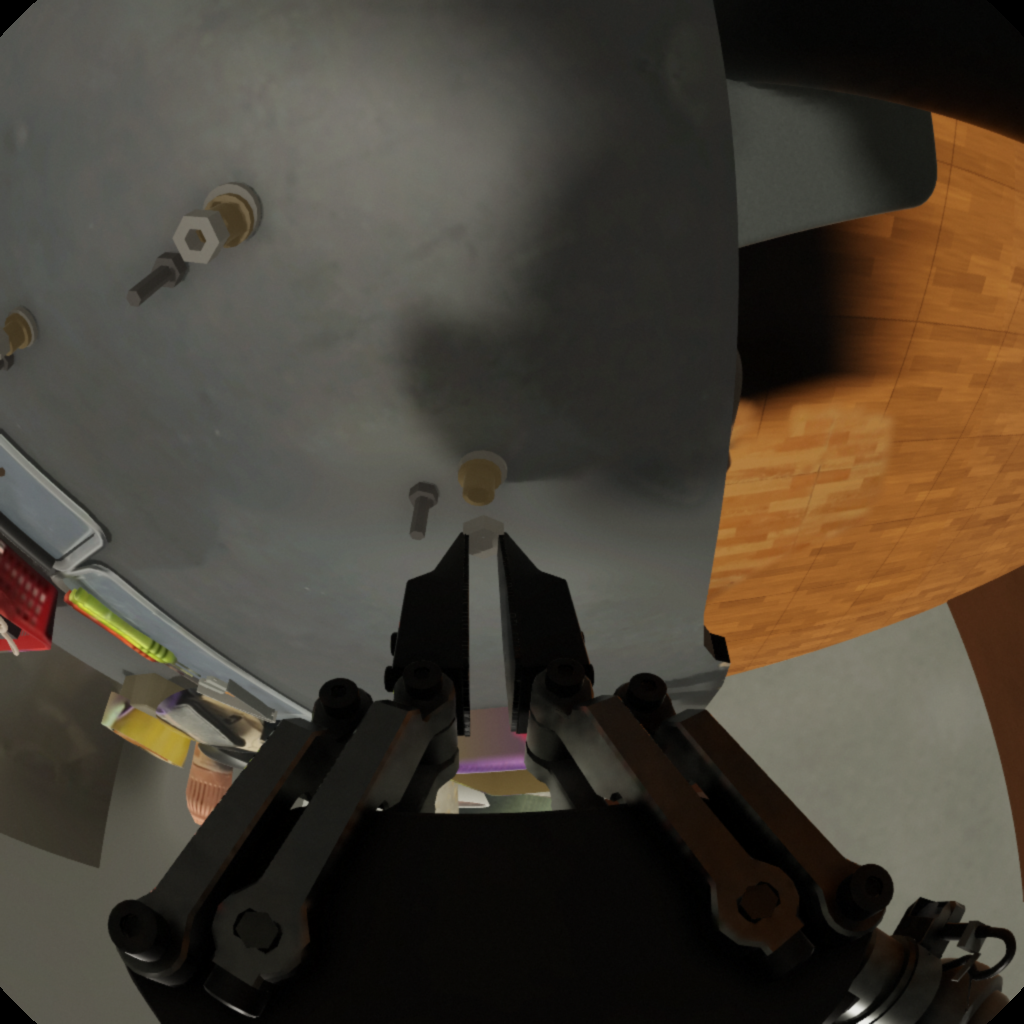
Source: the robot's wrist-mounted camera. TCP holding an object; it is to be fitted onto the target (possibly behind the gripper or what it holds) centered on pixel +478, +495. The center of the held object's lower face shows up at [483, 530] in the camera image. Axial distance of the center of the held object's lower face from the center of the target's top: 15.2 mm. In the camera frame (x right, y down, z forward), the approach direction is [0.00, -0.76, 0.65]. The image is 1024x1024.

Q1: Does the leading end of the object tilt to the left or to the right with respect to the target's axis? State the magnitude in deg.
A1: Left, 3.1°
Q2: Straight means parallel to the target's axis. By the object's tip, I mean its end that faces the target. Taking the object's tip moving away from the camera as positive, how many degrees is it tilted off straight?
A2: 4.4°
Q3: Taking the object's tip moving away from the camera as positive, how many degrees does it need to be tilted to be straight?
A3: -4.4°
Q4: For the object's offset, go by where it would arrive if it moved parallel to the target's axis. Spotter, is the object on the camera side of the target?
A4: Yes
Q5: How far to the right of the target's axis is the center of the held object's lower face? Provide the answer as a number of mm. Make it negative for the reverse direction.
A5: 2.0
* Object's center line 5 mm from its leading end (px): [483, 544]
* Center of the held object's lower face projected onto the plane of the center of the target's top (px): [485, 491]
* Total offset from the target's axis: 2.7 mm
